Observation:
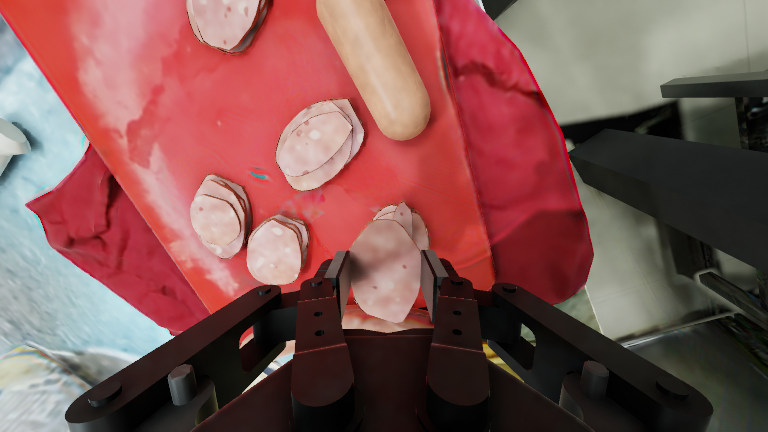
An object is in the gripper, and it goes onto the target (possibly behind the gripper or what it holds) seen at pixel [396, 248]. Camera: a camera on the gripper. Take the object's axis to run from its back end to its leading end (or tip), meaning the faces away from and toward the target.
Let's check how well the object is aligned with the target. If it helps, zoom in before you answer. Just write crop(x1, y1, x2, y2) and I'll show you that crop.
crop(230, 90, 470, 330)
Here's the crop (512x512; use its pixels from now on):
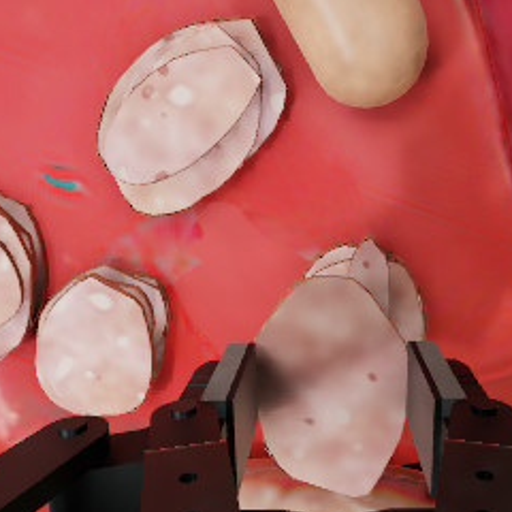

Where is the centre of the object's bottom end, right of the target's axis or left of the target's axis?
Left

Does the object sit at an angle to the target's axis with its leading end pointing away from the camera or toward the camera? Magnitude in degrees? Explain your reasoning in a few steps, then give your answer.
If it were straight, the object would be seen about 35° from end-on
It's seen about 27° from end-on
Its back end leans 35 - 27 = 8° toward the camera, so its leading end points away from the camera
Answer: Away, 8°

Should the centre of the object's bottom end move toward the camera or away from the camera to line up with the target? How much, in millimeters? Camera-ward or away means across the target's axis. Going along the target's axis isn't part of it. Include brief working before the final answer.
Leading end at [330, 388], target at [354, 337]
Gap along the axis ≈ 44.1 mm
Pushed straight on, it lands at [344, 312]
Its miss has a component of 22.7 px toward the camera
Scale that way ≈ 2.59 px/mm
Offset = 22.7 / 2.59 = 8.8 mm
Answer: Away, 8.8 mm

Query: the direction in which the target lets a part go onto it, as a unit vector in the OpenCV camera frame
[0.11, -0.39, 0.92]

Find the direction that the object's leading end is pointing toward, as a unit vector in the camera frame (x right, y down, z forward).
[-0.01, -0.27, 0.96]
